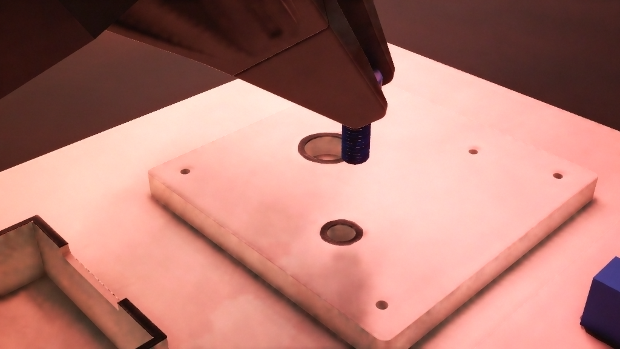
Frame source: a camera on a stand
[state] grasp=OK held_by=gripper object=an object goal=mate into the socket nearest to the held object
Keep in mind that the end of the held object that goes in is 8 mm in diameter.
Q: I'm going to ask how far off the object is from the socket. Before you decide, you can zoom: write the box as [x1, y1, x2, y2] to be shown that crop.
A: [230, 110, 400, 280]
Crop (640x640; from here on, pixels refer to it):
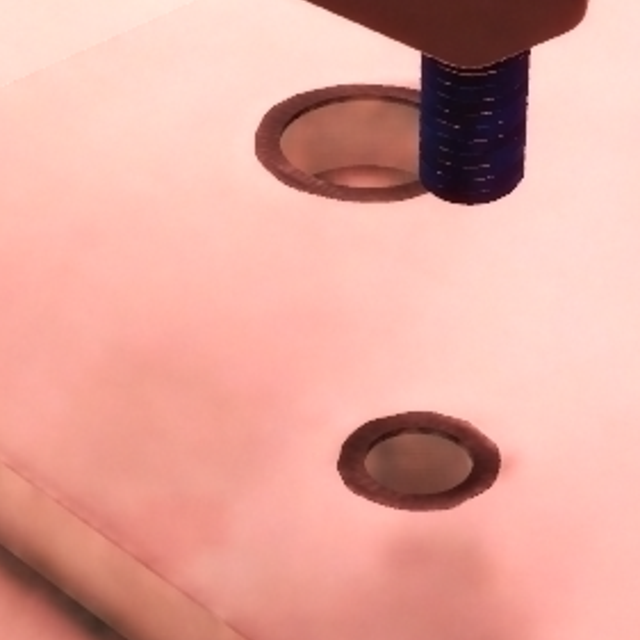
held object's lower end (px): (471, 172)
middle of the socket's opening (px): (418, 459)
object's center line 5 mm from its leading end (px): (473, 122)
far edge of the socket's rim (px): (420, 426)
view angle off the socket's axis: 51.8°
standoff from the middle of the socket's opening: 26.4 mm
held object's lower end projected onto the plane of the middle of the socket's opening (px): (460, 448)
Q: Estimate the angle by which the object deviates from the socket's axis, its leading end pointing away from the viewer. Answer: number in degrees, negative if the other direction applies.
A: 9.8
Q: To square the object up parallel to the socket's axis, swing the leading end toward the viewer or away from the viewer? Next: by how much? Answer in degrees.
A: 9.8° toward
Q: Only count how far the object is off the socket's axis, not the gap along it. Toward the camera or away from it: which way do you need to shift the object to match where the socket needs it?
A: Toward
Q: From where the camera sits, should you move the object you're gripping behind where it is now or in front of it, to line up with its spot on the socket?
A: In front
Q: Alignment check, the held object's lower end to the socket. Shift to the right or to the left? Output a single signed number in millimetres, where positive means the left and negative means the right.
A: 3.4
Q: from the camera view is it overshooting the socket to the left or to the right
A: to the right
